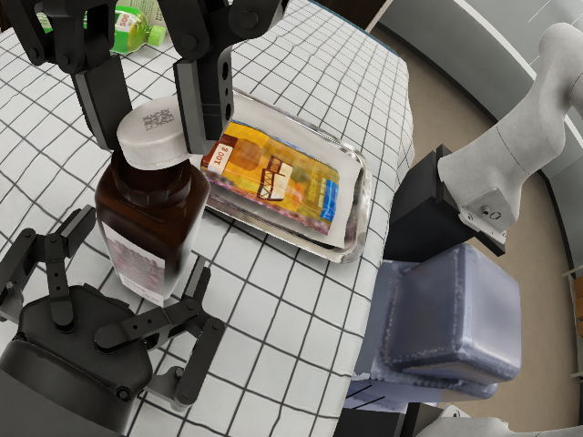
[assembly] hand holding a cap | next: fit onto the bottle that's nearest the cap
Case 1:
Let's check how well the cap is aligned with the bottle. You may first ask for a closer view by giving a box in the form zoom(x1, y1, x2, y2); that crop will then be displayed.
zoom(50, 20, 240, 210)
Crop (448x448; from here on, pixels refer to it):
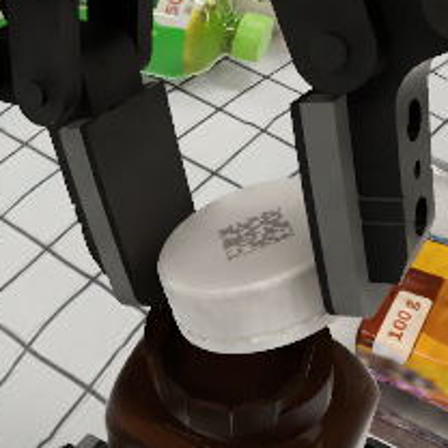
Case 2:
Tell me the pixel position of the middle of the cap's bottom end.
[273, 284]
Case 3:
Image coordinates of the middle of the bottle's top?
[232, 340]
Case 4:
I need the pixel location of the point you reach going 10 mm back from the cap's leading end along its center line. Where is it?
[259, 240]
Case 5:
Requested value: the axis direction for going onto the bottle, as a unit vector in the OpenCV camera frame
[-0.41, 0.44, 0.80]
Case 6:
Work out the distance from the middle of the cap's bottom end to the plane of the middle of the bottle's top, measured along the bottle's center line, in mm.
12.0
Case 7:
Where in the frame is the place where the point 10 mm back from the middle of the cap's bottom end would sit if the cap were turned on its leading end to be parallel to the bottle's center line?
[278, 247]
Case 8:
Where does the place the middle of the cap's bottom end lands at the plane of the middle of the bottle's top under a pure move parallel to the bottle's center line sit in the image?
[268, 323]
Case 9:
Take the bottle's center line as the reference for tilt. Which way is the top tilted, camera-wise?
Away from the camera.
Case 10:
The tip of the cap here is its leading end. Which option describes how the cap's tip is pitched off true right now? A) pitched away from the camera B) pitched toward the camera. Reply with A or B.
B
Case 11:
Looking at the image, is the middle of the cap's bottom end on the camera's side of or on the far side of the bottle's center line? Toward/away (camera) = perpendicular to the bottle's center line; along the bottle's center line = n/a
Far side
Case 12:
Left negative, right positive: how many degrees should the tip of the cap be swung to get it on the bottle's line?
-21°
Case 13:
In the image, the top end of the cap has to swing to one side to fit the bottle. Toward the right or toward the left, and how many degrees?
Toward the right, 21°
